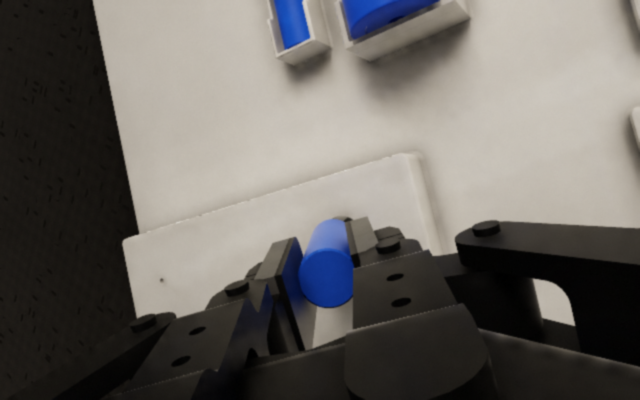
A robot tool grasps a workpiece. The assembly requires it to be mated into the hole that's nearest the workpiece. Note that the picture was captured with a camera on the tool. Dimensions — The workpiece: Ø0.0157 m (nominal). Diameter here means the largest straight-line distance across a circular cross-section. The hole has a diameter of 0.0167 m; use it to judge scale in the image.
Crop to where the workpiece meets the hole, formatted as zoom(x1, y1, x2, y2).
zoom(170, 140, 410, 380)
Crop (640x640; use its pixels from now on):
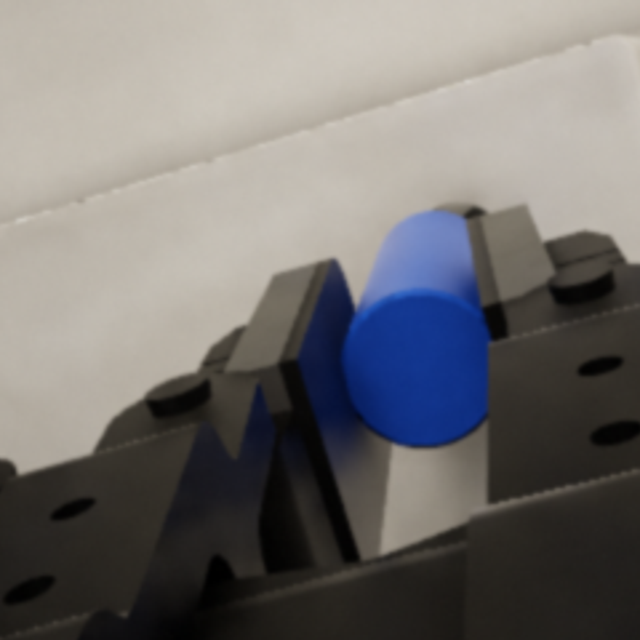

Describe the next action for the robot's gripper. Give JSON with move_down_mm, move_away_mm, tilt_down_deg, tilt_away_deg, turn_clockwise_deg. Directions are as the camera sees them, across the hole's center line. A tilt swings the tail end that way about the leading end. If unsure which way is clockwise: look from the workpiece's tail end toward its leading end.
{"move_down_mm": 0.3, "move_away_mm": -0.2, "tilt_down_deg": -11, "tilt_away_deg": 25, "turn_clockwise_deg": 0}

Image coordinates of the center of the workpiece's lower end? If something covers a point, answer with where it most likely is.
(435, 269)

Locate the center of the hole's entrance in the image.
(459, 265)

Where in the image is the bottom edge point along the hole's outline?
(473, 326)

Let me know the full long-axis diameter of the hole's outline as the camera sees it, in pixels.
123

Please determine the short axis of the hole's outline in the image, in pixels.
108

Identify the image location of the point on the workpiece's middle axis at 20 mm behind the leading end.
(430, 302)

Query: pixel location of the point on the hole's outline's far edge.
(407, 277)

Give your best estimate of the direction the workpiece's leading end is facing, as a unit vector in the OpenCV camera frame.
[0.05, -0.12, 0.99]

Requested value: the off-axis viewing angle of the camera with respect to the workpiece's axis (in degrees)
11

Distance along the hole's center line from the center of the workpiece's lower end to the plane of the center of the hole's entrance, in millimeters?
6 mm

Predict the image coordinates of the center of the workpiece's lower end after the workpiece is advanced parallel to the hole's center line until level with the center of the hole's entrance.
(457, 263)
